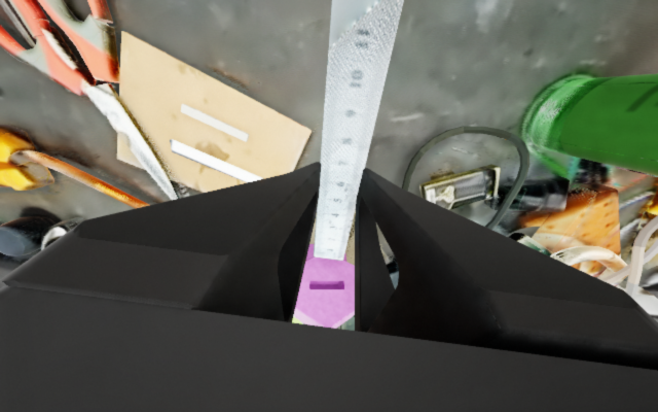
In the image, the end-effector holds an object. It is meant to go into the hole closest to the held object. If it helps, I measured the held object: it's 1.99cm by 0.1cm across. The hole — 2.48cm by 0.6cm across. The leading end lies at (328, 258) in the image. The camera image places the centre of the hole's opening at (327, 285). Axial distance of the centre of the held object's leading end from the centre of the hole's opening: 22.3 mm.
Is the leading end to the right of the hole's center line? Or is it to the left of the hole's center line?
Left
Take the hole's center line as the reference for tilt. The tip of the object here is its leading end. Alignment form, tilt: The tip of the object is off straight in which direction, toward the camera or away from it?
The tip is off straight by 9° toward the camera.
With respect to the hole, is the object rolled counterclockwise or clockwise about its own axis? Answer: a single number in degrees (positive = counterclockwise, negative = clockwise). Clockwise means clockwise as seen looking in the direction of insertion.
-7
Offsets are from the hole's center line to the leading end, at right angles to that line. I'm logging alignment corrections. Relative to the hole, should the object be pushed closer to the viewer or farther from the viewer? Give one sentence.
It should be pushed closer to the viewer.
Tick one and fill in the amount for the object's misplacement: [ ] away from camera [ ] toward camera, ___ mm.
Away from camera, 9 mm
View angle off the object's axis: 34°
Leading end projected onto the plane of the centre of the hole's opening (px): (325, 271)
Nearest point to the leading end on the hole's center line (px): (329, 273)
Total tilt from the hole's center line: 9°
